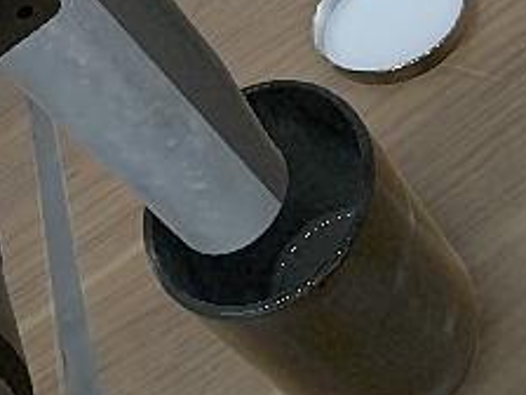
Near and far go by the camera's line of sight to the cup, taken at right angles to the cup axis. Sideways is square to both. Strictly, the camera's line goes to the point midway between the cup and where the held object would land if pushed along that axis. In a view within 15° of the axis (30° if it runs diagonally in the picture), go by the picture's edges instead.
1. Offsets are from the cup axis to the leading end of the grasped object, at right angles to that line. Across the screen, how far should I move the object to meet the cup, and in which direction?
6.8 mm to the right
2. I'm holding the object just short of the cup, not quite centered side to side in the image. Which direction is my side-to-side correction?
Rightward.
